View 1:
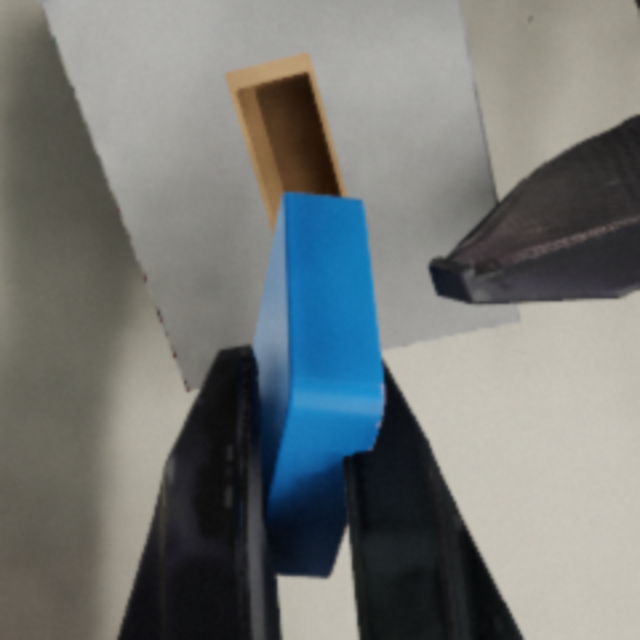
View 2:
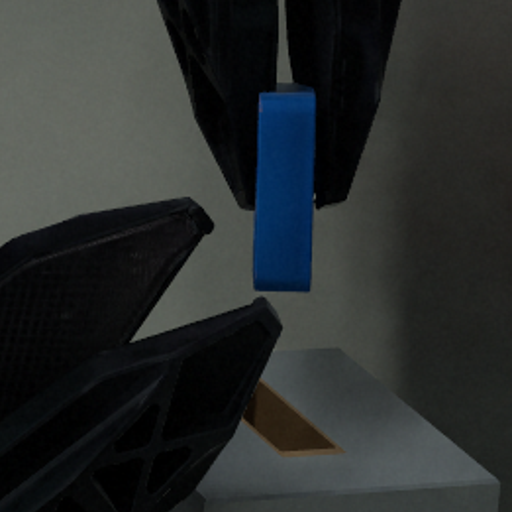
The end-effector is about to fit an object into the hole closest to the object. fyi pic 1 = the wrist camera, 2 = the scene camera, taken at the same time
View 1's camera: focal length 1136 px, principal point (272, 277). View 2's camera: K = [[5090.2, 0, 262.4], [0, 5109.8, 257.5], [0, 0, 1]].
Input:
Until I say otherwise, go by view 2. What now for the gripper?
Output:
Tilt the object's tail end 3° right and 12° to the near side, pivoting on its leading end. Twist it 23° counterclockwise, as seen from its tail end. Move the object 2.3 mm to the near side. Then slide it straight in.

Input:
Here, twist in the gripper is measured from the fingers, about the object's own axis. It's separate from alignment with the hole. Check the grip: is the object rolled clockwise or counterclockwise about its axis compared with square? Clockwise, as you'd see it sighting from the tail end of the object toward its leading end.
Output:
clockwise
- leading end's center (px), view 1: (301, 286)
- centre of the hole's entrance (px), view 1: (302, 188)
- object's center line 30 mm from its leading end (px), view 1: (310, 485)
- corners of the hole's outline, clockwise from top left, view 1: (235, 89), (308, 71), (363, 278), (296, 293)
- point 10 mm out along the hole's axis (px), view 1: (303, 222)
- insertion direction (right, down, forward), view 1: [0.01, -0.52, 0.86]
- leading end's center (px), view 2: (280, 282)
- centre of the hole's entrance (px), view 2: (269, 415)
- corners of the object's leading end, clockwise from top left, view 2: (252, 271), (307, 273), (310, 294), (253, 292)
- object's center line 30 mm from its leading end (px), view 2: (286, 101)
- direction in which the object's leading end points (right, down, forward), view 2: [-0.03, 0.99, 0.11]
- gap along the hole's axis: 22.5 mm
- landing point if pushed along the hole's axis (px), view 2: (269, 410)
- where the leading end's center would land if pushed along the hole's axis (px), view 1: (300, 202)
